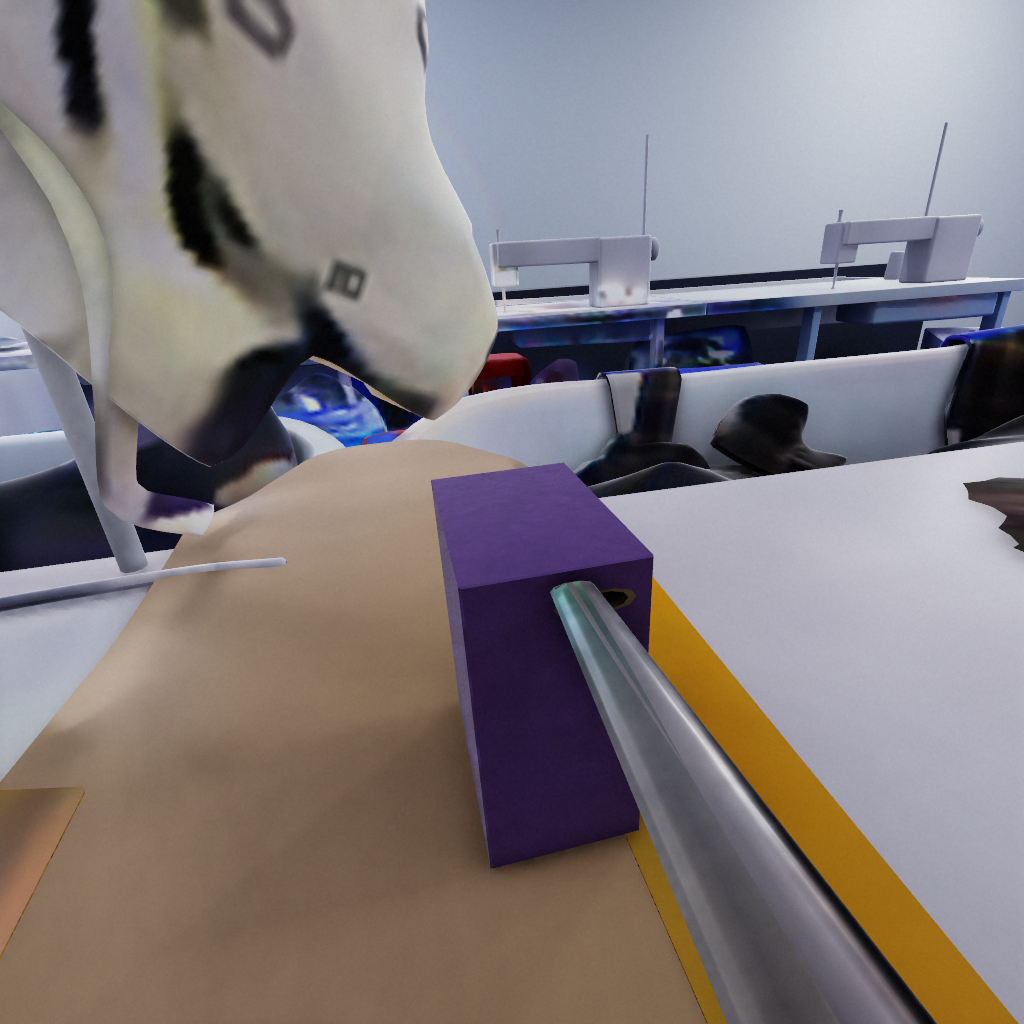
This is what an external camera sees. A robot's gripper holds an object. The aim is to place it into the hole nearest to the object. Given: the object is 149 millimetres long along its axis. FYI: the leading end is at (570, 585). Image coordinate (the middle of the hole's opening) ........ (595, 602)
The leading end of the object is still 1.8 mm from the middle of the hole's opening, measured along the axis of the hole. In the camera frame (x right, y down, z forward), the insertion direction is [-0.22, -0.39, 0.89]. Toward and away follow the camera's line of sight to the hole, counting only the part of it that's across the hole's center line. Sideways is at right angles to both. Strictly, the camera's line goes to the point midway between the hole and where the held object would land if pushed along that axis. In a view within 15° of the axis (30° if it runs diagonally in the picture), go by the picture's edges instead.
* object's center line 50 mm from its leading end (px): (742, 876)
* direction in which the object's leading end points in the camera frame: [-0.21, -0.39, 0.90]
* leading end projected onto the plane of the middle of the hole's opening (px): (567, 580)
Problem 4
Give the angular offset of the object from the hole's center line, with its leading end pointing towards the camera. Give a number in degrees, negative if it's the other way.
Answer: -0.5
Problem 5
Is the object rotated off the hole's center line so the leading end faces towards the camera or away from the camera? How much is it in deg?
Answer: away, 0.5°
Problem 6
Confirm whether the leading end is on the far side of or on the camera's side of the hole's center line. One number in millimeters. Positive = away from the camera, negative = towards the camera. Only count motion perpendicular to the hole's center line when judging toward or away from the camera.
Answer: -7.3
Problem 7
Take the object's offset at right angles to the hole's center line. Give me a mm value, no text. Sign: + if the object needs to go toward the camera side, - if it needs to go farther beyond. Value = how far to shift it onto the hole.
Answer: -7.3
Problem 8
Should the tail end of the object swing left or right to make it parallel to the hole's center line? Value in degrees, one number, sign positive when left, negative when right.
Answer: -0.5
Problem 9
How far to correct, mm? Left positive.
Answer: -2.0 mm
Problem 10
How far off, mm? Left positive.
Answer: 2.0 mm
